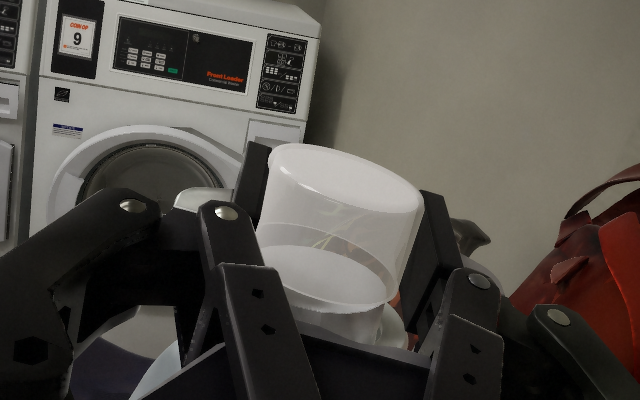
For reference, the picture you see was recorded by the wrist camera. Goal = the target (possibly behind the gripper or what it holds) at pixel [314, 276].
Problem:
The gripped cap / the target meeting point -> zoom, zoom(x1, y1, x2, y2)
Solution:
zoom(170, 70, 450, 350)
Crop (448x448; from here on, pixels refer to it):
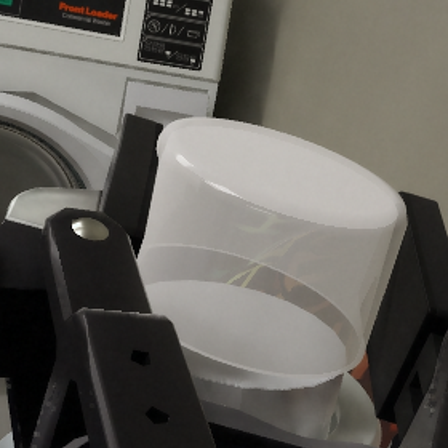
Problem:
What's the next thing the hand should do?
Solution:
Tilt the gripped cap's top 6° to the left, pivoting on its lower end. Shift the gripped cap 4 mm nearer to the camera. Then guide it straight on.
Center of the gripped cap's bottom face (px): (239,306)
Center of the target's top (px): (231,329)
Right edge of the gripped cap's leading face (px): (366,347)
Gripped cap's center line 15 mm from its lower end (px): (266,228)
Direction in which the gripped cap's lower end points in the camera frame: [-0.30, 0.90, 0.32]
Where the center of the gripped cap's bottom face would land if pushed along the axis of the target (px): (236,321)
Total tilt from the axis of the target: 6°
